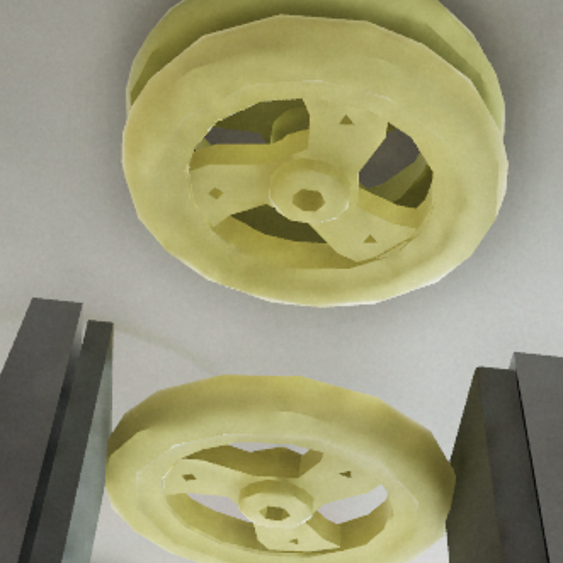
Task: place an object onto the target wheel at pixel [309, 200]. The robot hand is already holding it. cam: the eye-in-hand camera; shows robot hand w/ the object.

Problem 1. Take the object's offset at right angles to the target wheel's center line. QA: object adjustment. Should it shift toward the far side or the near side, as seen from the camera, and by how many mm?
Near side, 20.1 mm
